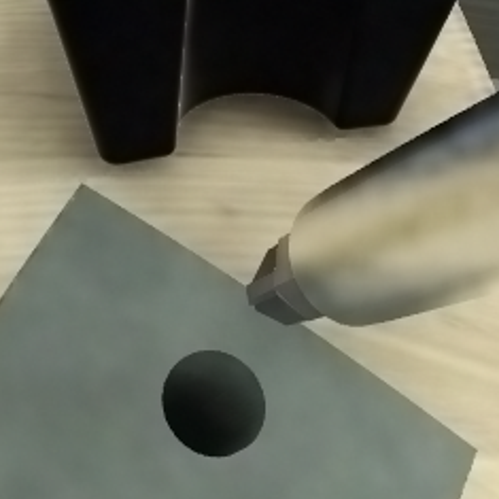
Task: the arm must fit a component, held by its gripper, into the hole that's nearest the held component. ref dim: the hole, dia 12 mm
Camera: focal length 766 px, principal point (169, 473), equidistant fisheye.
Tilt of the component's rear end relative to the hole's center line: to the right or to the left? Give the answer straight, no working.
Right

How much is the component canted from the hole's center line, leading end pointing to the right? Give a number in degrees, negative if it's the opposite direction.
-3

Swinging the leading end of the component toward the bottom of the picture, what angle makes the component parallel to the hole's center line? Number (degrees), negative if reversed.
9

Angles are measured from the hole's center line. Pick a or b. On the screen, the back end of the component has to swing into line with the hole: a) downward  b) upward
b

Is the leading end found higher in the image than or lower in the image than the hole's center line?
Higher

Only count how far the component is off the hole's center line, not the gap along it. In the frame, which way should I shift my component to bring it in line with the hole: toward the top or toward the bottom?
bottom

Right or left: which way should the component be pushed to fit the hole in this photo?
It should be pushed to the right.
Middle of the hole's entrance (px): (215, 402)
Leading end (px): (258, 297)
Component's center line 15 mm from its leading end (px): (353, 256)
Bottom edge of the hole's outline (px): (215, 457)
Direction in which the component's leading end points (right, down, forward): [-0.34, -0.01, 0.94]
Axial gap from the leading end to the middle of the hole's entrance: 19 mm
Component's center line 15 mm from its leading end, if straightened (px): (343, 224)
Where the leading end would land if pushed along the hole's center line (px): (189, 358)
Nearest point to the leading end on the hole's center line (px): (291, 353)
